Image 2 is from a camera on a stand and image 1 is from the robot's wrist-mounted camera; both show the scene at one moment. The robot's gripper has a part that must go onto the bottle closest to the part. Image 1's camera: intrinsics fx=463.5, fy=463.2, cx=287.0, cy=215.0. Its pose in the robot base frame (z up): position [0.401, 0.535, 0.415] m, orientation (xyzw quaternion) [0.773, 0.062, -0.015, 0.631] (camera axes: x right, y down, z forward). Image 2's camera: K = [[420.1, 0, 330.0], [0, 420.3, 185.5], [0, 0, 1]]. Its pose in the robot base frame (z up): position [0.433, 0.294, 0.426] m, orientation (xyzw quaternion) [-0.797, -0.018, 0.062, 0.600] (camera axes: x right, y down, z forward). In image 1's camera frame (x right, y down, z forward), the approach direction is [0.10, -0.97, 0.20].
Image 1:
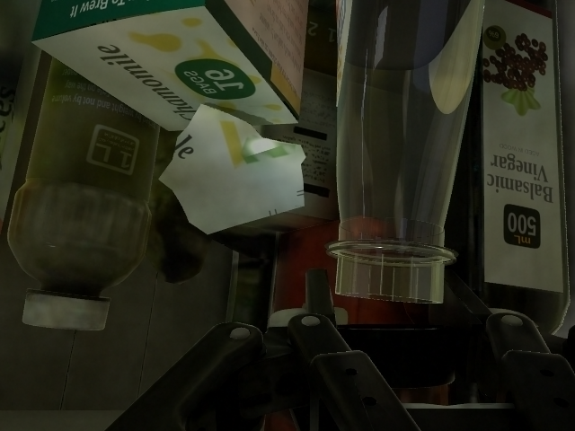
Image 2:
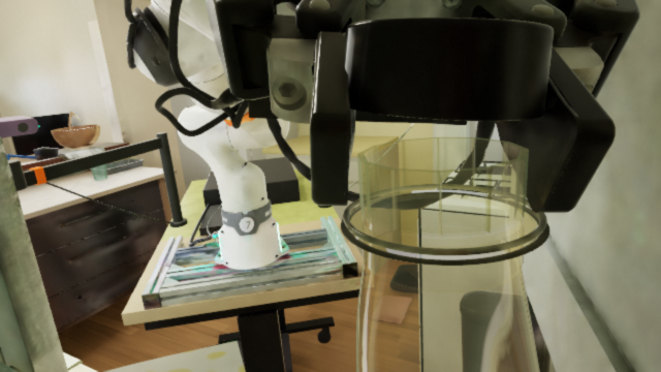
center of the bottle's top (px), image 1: (386, 298)
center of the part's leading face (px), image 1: (386, 325)
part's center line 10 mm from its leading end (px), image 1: (388, 358)
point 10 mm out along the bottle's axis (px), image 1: (385, 329)
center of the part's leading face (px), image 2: (436, 108)
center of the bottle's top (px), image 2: (438, 151)
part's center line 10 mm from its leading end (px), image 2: (441, 58)
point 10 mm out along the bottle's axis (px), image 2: (438, 103)
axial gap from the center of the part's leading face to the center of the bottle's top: 8.9 mm
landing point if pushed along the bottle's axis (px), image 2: (437, 149)
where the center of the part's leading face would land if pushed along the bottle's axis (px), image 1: (388, 298)
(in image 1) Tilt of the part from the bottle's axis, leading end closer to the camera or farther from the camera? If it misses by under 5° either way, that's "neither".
neither
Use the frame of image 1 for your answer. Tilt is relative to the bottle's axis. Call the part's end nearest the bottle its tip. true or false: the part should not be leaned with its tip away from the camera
false
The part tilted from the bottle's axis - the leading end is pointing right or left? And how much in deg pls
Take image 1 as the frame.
5° left
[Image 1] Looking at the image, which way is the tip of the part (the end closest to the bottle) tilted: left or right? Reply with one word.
left
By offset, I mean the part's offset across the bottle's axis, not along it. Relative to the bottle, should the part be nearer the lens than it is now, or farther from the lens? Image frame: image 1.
Farther
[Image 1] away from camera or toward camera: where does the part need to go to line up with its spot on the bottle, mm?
away from camera, 1.9 mm
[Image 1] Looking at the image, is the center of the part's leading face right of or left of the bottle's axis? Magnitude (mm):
0.5 mm right
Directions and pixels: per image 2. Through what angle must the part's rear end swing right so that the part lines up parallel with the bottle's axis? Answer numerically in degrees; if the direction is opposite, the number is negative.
-6
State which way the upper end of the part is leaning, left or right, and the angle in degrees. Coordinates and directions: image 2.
Right, 6 degrees
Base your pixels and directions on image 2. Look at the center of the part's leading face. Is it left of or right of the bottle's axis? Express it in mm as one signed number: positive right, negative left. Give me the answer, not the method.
-0.3
